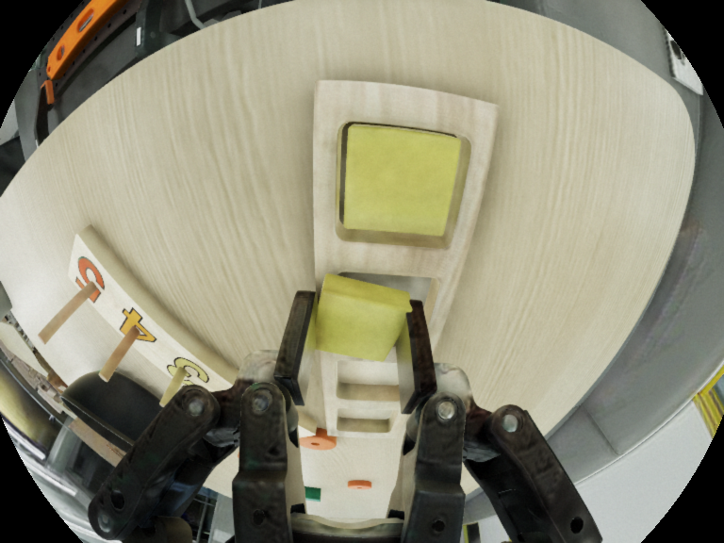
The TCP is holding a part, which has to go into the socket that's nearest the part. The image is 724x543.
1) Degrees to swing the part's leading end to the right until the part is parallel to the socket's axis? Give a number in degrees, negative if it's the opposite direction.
0

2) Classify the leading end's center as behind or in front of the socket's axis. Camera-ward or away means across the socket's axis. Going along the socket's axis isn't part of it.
in front

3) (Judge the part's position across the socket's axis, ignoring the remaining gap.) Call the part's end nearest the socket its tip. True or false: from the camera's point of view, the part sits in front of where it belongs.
True

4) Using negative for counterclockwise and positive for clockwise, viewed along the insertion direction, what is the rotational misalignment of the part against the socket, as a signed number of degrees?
+12°

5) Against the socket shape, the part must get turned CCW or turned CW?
CCW

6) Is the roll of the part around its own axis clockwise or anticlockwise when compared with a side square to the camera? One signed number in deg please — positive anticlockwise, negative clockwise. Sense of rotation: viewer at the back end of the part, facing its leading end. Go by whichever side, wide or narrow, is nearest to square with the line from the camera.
-13

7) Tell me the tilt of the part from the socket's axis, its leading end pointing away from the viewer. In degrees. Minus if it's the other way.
-3

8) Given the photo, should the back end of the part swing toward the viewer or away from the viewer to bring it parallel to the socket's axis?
toward

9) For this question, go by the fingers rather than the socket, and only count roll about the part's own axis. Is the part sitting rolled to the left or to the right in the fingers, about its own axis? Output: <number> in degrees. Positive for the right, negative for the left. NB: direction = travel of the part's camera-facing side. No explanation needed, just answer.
12

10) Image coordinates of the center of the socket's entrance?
(383, 314)

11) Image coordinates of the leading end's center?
(357, 311)

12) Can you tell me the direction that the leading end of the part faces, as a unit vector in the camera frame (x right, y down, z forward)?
[0.02, -0.59, 0.81]

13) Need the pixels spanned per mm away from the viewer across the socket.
1.8

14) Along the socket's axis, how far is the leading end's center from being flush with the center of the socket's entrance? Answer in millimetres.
1.0 mm

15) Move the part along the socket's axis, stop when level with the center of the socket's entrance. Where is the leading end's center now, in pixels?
(358, 310)

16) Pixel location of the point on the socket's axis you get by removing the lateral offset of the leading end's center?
(383, 316)
